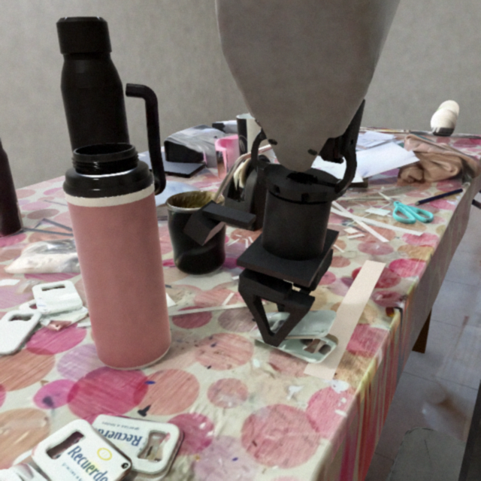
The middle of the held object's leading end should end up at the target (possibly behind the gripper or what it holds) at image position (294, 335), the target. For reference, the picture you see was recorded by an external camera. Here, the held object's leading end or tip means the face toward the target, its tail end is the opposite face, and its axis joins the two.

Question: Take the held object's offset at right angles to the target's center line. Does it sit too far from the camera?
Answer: No.

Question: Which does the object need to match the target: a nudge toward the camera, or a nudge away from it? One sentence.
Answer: It needs a nudge away from the camera.

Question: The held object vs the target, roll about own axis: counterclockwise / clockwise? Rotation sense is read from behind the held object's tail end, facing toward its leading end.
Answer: Counterclockwise

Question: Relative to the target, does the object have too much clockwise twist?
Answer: No.

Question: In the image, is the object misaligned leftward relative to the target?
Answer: Yes

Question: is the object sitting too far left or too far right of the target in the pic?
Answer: too far left

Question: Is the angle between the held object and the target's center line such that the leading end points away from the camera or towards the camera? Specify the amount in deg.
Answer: Towards, 6°

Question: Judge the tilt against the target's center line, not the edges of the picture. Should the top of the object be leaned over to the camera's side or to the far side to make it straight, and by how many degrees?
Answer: To the camera's side, 6 degrees.

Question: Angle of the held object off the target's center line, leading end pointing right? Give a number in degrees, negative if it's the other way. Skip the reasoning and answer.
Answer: 15

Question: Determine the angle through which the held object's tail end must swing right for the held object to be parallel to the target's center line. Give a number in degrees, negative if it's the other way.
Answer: 15

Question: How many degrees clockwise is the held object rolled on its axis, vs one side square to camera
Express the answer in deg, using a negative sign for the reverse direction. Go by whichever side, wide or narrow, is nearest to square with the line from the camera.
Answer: 27

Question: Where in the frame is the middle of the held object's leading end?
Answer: [292, 326]

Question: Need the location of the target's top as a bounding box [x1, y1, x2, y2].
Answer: [247, 312, 342, 363]

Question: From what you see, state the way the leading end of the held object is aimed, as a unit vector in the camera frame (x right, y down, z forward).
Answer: [0.27, 0.93, 0.26]

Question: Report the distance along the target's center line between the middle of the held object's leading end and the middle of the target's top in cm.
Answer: 1.50 cm

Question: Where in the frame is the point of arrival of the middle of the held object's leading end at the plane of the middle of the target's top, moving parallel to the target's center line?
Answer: [292, 338]
